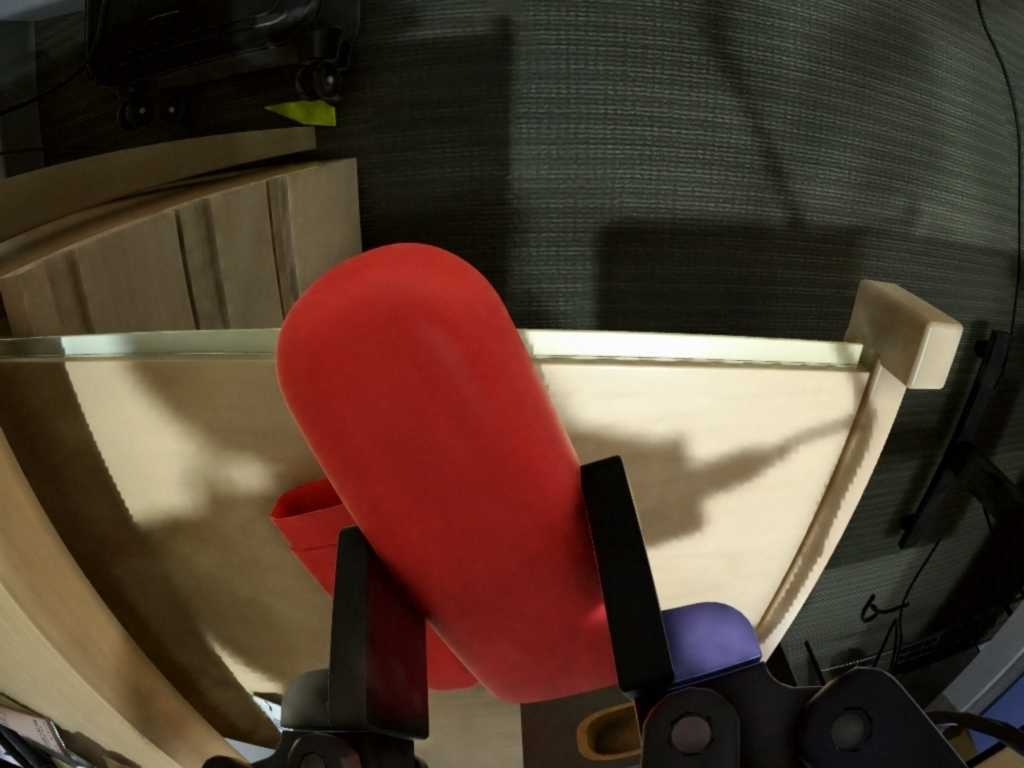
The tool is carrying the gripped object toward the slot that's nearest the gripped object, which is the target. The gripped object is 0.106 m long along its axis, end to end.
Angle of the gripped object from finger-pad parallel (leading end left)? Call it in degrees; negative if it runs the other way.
-1

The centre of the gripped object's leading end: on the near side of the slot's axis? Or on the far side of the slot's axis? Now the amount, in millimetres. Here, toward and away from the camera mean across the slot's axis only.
near side, 13.9 mm

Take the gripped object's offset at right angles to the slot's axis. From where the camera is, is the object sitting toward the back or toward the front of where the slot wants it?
front

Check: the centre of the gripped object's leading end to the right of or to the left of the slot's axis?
left

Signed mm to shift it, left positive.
-9.1 mm

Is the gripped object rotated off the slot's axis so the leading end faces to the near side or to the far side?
far side

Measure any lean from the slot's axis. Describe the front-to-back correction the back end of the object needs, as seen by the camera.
Leaning away from the camera
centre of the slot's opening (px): (637, 726)
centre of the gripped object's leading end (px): (567, 662)
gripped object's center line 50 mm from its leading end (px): (495, 544)
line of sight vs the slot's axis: 22°
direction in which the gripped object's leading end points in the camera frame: [0.34, 0.81, 0.48]
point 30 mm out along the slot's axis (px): (624, 700)
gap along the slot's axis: 95.0 mm
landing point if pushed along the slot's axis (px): (632, 763)
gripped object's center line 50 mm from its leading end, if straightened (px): (493, 538)
